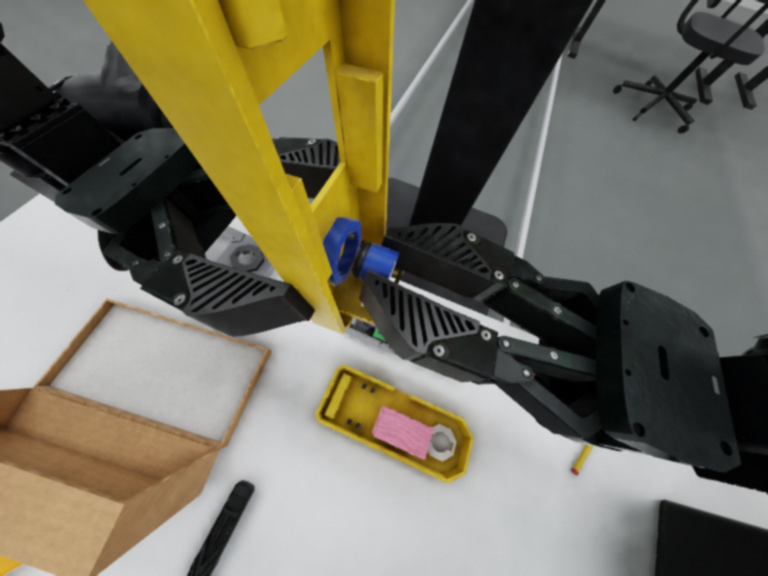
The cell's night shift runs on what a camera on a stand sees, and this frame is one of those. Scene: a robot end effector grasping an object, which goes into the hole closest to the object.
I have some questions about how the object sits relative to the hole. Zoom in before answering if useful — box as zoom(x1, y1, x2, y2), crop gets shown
zoom(300, 200, 400, 300)
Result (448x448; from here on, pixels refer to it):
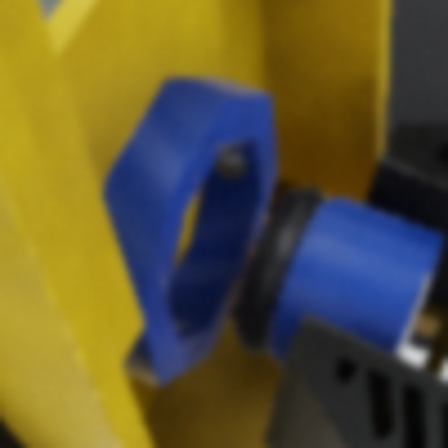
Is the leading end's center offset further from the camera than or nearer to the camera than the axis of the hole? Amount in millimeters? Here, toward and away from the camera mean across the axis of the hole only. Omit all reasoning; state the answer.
0.0 mm
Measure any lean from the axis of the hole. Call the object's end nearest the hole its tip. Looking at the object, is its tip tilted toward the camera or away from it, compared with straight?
toward
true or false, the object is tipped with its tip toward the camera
true
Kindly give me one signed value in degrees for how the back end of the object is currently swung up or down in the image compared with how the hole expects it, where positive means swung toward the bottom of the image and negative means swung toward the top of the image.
+2°
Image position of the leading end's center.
[264, 263]
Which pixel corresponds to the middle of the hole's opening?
[216, 241]
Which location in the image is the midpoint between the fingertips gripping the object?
[334, 291]
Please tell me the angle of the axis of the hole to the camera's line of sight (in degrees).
72 deg
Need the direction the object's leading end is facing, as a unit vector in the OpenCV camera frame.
[-0.93, -0.36, 0.05]
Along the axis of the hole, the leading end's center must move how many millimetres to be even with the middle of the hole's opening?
6.8 mm
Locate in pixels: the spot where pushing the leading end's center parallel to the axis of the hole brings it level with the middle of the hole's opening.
[214, 246]
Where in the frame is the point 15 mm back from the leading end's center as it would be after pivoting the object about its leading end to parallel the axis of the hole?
[378, 302]
